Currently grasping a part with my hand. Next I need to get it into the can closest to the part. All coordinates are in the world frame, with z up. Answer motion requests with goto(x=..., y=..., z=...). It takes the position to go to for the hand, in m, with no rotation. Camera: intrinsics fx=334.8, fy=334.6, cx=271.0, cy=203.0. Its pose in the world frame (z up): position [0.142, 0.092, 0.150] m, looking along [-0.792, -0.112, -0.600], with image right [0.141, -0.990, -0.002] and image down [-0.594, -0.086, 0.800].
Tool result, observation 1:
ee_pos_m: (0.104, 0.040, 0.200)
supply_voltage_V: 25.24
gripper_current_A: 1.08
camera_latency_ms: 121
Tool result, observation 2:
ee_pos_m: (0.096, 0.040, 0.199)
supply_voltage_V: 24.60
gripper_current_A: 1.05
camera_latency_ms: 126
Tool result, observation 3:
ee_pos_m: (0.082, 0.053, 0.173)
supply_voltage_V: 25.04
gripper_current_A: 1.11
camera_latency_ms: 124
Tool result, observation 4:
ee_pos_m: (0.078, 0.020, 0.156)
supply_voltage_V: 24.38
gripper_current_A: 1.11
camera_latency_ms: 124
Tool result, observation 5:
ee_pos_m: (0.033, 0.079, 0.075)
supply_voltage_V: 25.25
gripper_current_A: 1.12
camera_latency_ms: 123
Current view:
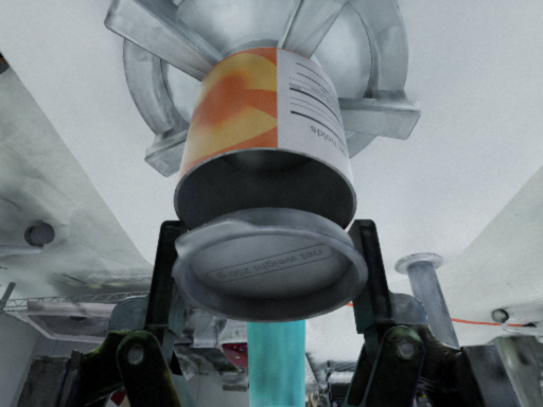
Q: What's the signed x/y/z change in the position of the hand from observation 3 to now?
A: (-0.049, 0.026, -0.098)
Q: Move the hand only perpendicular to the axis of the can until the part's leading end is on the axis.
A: goto(x=0.043, y=0.082, z=0.075)
